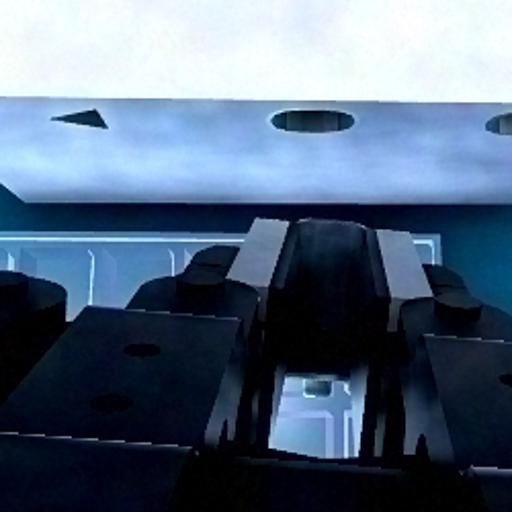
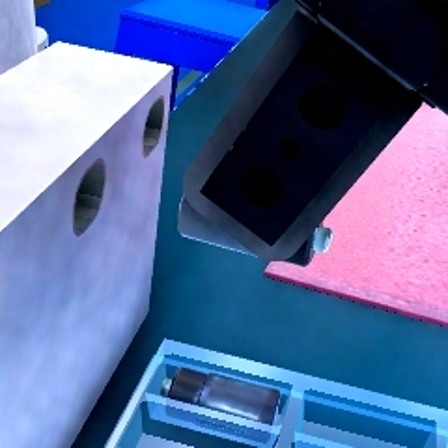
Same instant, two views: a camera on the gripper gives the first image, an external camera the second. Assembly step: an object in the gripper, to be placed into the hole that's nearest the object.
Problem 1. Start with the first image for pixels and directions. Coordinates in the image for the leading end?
(331, 226)
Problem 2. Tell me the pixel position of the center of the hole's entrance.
(313, 121)
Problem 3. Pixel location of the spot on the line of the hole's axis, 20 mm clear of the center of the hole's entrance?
(313, 242)
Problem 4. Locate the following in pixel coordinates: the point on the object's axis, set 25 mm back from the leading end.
(316, 387)
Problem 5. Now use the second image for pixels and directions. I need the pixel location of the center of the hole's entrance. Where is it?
(89, 196)
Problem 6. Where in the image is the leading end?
(189, 203)
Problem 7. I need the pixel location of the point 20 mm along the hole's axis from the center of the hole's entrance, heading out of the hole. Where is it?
(196, 221)
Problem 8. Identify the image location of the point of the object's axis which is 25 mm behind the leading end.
(322, 239)
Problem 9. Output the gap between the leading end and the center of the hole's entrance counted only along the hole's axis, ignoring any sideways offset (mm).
17.7 mm
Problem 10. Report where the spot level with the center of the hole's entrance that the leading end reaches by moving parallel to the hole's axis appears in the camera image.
(96, 182)
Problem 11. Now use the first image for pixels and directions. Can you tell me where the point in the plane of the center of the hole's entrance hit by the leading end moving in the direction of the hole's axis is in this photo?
(331, 118)
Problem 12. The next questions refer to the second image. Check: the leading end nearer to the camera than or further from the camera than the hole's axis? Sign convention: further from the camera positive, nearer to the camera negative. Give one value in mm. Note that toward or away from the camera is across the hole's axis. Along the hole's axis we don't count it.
1.7
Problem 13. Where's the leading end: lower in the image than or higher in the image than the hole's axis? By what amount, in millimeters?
Higher, 2.8 mm
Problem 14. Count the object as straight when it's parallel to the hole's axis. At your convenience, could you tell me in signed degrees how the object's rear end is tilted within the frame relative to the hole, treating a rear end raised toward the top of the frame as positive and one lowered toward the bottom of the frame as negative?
-2°
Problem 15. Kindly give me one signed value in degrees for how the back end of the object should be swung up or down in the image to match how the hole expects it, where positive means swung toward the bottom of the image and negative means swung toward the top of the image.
-2°
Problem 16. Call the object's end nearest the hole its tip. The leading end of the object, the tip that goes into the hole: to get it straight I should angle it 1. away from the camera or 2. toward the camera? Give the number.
2
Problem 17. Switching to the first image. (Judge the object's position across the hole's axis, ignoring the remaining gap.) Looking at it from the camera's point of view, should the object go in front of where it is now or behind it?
behind
